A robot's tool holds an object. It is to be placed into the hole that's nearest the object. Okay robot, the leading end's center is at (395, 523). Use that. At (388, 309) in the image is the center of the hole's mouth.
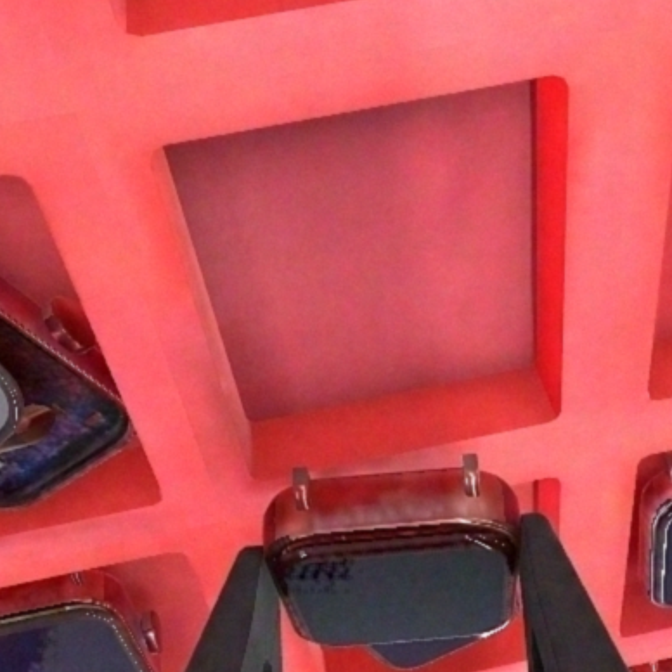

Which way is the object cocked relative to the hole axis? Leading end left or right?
right

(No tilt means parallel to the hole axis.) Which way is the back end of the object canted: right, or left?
It's canted left.

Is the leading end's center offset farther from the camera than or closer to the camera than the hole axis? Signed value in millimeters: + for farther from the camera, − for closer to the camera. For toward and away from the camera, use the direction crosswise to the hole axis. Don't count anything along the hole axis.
21.1

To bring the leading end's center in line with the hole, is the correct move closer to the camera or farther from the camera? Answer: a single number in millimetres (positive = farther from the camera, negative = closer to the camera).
-21.1

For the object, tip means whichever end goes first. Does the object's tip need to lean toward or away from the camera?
It needs to lean away from the camera.

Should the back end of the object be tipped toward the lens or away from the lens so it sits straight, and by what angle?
Toward the lens, 12°

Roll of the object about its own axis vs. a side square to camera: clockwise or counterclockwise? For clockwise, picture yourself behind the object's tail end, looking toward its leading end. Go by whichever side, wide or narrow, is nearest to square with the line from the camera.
counterclockwise

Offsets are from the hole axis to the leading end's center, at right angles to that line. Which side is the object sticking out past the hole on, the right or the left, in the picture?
left

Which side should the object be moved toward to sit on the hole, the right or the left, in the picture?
right

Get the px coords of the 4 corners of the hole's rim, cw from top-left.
(142, 149), (571, 71), (563, 422), (252, 486)

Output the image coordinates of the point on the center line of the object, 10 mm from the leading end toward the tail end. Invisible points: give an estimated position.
(398, 583)

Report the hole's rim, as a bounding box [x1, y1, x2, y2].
[142, 71, 571, 486]

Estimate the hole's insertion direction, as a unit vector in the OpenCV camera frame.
[-0.21, -0.75, 0.63]

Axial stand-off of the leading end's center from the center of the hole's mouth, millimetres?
23.7 mm

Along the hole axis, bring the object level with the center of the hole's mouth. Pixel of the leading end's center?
(369, 414)
